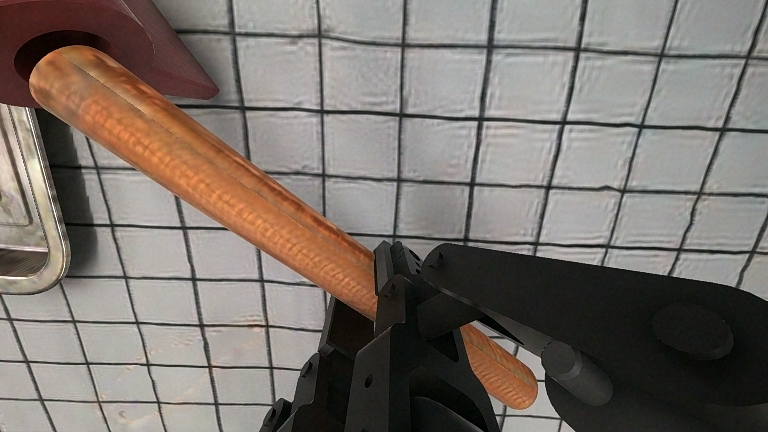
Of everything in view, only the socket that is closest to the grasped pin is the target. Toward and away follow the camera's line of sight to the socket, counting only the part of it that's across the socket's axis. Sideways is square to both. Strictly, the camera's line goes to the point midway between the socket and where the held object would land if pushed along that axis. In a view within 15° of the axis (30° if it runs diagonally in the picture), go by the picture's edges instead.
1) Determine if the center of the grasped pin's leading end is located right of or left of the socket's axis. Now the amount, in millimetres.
2.7 mm left
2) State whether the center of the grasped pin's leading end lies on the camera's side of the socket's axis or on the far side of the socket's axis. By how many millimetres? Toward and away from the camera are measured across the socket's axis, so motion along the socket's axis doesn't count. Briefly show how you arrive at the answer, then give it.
Leading end at (71, 77), socket at (71, 63)
Gap along the axis ≈ 6.0 mm
Pushed straight in, it lands at (55, 59)
Its miss has a component of 8.0 px towards the camera
Scale that way ≈ 2.61 px/mm
Offset = 8.0 / 2.61 = 3.1 mm
Answer: 3.1 mm to the camera's side
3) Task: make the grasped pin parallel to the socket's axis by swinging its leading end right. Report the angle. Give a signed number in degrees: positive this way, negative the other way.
+17
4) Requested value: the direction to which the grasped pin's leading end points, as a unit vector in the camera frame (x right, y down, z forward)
[-0.74, -0.60, -0.31]
